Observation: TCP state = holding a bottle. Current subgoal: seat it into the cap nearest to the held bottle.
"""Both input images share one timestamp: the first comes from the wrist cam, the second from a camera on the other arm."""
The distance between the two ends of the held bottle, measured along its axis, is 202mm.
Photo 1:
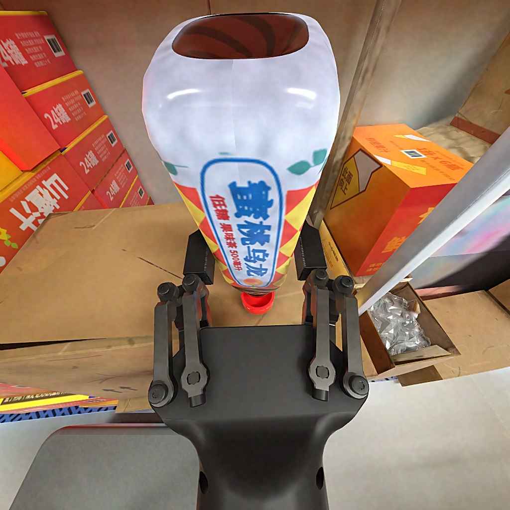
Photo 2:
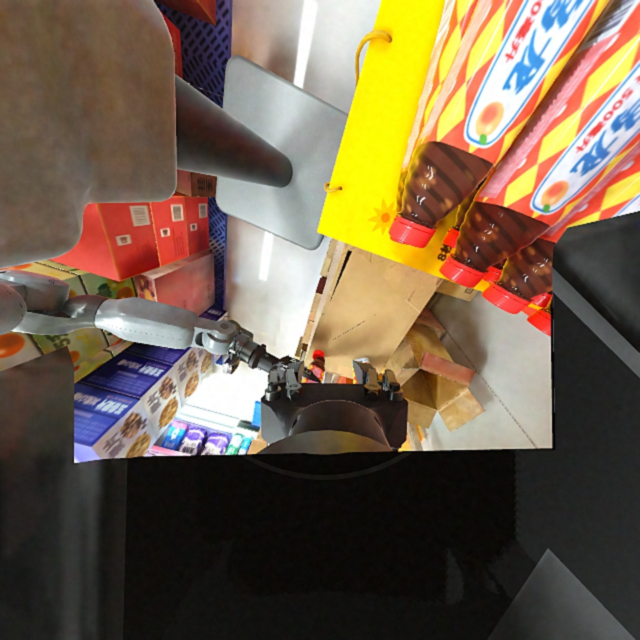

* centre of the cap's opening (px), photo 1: (257, 293)
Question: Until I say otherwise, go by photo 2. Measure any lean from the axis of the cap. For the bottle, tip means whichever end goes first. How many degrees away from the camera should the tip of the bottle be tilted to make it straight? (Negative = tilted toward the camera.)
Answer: -3°
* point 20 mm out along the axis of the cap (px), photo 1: (257, 285)
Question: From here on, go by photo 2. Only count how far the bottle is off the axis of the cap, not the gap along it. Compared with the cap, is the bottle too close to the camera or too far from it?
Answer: Too far
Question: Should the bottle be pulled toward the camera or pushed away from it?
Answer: pulled
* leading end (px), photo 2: (320, 360)
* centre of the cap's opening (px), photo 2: (318, 357)
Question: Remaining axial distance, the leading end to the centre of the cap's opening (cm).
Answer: Hard to tell at this size: roughly 0.00 to 2.70 cm. A closer look would settle it.
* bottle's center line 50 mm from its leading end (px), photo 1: (256, 265)
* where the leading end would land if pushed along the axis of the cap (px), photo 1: (257, 287)
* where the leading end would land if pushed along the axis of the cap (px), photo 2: (320, 358)
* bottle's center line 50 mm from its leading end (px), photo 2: (315, 370)
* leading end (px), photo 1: (257, 283)
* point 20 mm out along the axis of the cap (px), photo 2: (317, 361)
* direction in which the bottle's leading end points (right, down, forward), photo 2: [0.27, -0.45, 0.85]
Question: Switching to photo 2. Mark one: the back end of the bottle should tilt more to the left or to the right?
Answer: right
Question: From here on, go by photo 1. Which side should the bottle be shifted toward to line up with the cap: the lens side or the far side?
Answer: the lens side
